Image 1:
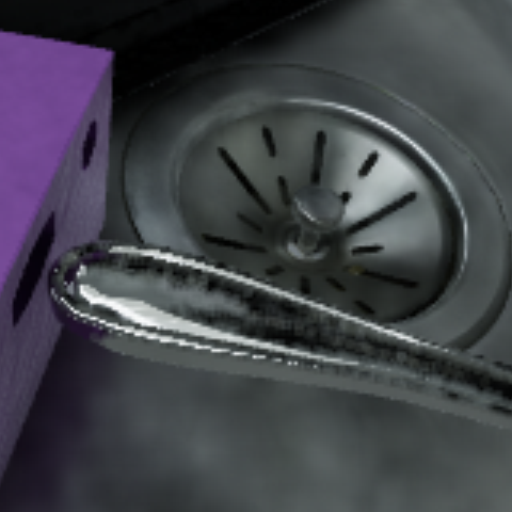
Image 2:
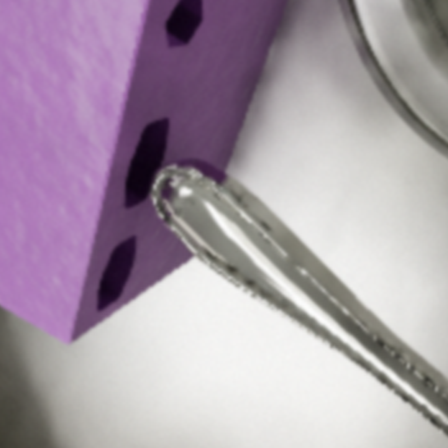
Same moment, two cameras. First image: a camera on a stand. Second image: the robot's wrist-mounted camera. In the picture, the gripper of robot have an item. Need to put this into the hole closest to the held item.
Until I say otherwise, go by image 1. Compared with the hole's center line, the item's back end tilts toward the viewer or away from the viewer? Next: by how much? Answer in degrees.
8 degrees toward

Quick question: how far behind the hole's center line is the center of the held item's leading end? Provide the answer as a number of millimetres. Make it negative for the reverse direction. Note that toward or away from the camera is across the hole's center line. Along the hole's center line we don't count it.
0.1
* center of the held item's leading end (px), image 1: (51, 277)
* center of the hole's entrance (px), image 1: (34, 267)
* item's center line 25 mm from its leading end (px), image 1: (190, 309)
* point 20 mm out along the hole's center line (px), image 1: (145, 296)
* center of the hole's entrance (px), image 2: (146, 164)
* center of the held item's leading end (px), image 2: (161, 174)
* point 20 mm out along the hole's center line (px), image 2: (225, 213)
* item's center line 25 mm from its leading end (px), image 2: (247, 244)
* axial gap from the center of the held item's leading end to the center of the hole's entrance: 3.4 mm
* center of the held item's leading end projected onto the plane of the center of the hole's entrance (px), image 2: (147, 166)
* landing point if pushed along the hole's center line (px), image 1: (33, 272)

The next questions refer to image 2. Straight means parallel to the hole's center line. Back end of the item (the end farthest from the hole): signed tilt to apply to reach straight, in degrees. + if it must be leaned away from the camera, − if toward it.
4°

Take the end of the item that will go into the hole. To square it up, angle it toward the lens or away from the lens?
Toward the lens
